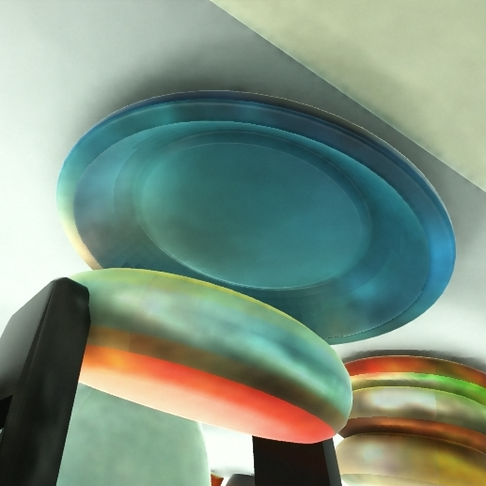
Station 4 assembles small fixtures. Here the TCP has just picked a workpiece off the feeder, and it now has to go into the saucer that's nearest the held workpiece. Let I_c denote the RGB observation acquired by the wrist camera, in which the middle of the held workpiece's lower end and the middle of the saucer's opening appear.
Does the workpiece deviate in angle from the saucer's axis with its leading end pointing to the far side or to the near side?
Near side

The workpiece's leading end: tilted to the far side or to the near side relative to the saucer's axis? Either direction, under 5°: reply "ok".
Near side

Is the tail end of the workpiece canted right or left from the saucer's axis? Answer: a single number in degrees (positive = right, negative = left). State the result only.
-1

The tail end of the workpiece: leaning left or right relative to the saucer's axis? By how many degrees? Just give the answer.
1° left

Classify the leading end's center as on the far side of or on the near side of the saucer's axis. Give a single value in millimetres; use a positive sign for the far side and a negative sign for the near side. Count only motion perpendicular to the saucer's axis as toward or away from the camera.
4
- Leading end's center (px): (200, 327)
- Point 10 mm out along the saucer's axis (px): (232, 295)
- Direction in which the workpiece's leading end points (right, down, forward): [0.27, -0.87, 0.41]

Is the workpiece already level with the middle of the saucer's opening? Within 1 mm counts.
No
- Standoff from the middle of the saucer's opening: 19 mm
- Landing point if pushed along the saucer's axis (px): (215, 266)
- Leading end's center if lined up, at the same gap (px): (226, 327)
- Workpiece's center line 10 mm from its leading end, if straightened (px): (191, 365)
